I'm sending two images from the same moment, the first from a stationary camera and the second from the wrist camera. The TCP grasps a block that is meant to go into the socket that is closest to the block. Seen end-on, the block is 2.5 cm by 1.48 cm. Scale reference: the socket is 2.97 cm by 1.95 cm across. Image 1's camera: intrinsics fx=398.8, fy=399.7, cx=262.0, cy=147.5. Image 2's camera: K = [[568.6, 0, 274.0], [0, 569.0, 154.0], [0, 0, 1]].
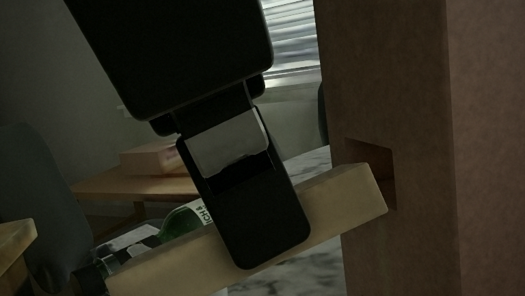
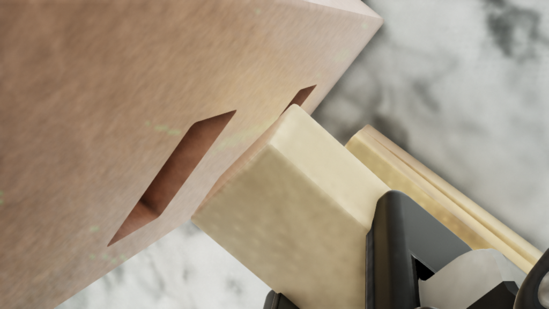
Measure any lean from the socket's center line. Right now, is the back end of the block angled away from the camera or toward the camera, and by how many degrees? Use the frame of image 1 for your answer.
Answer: Away from the camera, 10 degrees

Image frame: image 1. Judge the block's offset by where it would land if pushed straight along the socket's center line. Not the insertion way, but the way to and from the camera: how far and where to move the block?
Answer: 10.1 mm farther from the camera

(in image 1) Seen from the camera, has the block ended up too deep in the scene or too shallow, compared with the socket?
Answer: Too shallow

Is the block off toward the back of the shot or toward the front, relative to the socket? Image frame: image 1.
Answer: Toward the front

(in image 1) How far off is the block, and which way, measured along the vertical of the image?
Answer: 4.1 mm toward the bottom

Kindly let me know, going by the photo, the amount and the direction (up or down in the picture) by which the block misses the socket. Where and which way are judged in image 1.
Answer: Down, 4.1 mm

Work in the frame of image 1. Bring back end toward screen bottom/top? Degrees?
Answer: Toward screen top, 10°

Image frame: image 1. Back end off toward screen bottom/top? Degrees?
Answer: Toward screen bottom, 10°

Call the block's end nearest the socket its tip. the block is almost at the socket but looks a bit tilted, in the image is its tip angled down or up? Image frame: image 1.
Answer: its tip is angled up.
